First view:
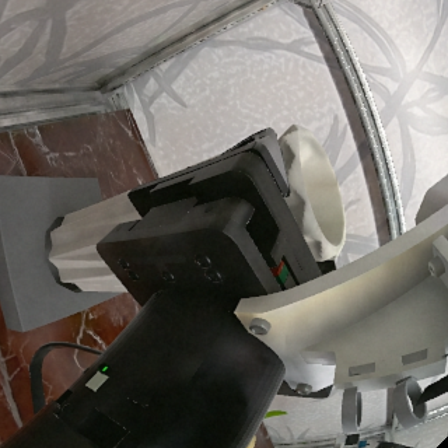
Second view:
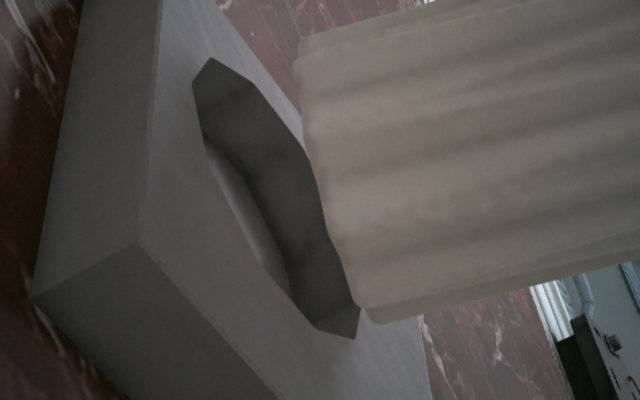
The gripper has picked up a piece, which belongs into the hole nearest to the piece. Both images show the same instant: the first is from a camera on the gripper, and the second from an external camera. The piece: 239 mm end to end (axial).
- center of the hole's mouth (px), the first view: (77, 252)
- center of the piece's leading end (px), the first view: (83, 251)
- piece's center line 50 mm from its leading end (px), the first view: (111, 246)
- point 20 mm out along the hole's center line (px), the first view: (90, 250)
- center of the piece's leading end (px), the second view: (333, 183)
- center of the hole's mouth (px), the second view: (282, 197)
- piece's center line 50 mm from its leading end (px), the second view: (508, 137)
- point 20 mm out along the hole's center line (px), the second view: (343, 164)
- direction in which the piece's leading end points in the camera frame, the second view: [-0.96, 0.25, 0.14]
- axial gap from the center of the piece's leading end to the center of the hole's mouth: 14 mm
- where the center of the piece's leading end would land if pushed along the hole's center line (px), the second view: (289, 206)
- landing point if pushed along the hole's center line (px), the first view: (74, 252)
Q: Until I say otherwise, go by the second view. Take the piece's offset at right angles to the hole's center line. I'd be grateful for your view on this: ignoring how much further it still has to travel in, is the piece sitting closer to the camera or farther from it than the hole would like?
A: farther
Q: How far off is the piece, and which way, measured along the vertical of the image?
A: 3 mm toward the bottom
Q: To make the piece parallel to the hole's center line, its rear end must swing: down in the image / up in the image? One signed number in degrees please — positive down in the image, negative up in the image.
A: -13
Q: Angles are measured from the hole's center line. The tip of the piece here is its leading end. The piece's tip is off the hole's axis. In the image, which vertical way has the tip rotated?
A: Up
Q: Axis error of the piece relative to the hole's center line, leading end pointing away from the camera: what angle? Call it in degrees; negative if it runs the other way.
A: -8
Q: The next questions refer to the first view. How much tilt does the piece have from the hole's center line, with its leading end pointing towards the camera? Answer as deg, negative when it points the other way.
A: -15
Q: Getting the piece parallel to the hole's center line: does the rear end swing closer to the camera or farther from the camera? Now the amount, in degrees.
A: farther, 15°
